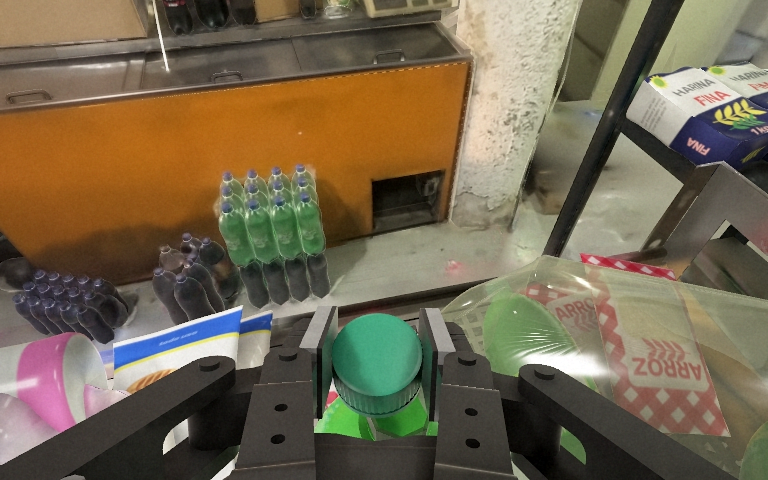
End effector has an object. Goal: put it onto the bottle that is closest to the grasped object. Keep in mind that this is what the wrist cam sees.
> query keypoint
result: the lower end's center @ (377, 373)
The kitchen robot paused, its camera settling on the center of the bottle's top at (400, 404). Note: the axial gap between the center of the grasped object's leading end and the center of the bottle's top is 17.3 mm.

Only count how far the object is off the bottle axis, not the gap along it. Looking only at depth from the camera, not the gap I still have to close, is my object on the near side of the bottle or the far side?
It's on the far side.

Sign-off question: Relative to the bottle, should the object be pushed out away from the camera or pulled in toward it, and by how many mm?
In toward the camera, 4 mm

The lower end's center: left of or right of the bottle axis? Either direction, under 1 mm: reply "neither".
left

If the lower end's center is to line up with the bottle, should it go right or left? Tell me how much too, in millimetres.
right, 9 mm
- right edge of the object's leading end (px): (422, 374)
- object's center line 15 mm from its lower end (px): (377, 352)
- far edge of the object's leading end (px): (379, 334)
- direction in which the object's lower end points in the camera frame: [0.01, 0.68, 0.73]
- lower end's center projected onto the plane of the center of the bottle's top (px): (378, 394)
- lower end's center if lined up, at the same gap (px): (402, 383)
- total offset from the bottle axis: 9 mm
